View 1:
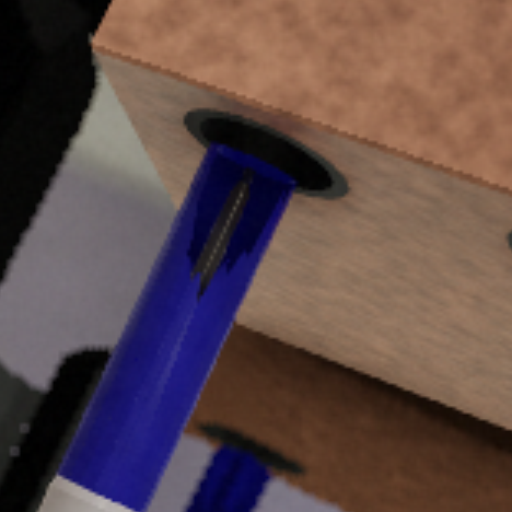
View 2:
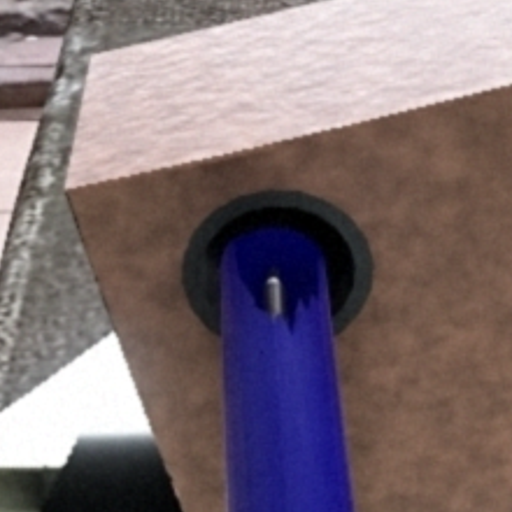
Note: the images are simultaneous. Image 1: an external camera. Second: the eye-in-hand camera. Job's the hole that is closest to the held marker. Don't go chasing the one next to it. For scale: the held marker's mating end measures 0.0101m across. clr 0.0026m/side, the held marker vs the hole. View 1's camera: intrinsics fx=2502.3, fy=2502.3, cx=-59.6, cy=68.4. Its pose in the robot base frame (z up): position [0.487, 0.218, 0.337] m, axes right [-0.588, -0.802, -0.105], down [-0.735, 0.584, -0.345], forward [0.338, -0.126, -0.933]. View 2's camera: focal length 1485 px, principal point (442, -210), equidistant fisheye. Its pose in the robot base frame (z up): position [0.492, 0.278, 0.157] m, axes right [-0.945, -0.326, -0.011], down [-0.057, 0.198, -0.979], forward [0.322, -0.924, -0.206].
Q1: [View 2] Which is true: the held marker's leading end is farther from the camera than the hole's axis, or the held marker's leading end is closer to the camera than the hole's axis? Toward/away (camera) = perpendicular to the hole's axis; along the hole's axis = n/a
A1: Closer
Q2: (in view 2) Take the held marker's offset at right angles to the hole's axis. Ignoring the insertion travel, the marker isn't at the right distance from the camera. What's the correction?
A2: Move it farther from the camera.
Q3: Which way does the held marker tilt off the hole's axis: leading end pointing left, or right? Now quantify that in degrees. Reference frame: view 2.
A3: Right, 1°
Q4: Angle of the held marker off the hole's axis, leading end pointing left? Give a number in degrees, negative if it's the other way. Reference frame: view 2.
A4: -1
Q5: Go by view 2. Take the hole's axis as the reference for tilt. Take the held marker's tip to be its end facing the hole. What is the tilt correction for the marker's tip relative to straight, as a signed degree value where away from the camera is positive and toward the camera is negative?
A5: +8°
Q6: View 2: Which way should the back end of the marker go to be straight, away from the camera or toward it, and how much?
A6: Toward the camera, 8 degrees.
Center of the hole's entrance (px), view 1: (265, 154)
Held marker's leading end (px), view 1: (253, 163)
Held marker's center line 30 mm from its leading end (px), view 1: (133, 422)
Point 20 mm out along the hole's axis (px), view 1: (187, 320)
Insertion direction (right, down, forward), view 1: [0.44, -0.86, 0.27]
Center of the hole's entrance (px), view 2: (277, 274)
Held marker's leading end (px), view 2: (272, 265)
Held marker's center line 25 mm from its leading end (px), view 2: (285, 445)
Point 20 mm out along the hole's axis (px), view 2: (288, 386)
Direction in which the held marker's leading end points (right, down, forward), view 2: [-0.14, -0.34, 0.93]
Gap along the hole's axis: 0.0022 m
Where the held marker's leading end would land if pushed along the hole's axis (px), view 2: (271, 254)
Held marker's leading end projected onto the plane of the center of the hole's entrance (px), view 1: (261, 146)
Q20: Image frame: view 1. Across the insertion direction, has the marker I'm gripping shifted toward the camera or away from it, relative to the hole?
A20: It has shifted toward the camera.
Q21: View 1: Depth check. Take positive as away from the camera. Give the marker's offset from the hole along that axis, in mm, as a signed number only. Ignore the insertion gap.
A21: -2.2
